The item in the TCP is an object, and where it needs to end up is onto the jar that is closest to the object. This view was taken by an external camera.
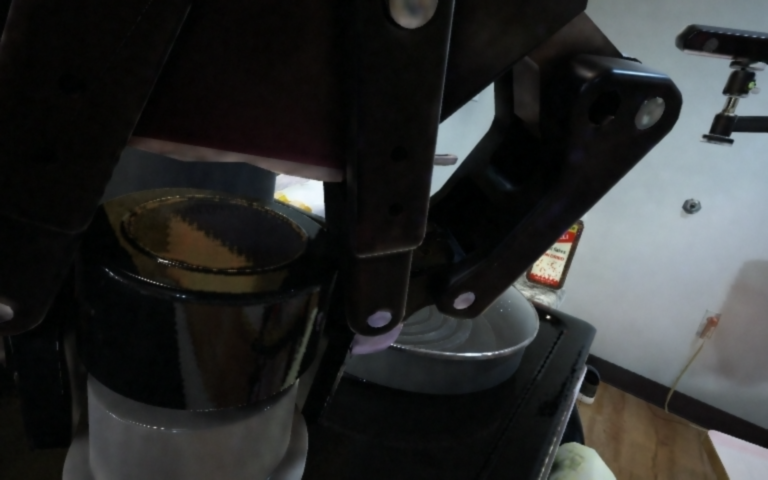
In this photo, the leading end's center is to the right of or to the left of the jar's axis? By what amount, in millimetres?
1 mm right
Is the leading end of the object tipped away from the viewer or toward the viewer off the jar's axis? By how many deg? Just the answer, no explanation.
6° away
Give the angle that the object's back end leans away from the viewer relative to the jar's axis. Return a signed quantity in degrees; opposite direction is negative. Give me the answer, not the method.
-6
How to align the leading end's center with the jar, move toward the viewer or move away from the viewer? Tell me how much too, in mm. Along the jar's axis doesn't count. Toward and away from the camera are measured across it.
3 mm toward
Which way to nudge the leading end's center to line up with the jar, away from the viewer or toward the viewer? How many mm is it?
3 mm toward
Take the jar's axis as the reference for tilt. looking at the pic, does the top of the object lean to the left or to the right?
right
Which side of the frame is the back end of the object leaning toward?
Right
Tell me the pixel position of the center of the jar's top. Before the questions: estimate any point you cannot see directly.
(204, 358)
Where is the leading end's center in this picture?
(211, 324)
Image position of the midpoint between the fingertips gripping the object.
(195, 403)
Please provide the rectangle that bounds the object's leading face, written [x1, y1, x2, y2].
[75, 269, 319, 410]
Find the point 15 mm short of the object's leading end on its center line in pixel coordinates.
(219, 260)
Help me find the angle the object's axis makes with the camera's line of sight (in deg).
53
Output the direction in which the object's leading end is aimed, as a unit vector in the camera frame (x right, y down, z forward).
[-0.26, 0.89, 0.38]
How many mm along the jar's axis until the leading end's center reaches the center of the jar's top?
6 mm
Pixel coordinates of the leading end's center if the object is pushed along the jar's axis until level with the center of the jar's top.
(209, 351)
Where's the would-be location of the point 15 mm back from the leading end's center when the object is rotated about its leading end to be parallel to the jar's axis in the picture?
(215, 257)
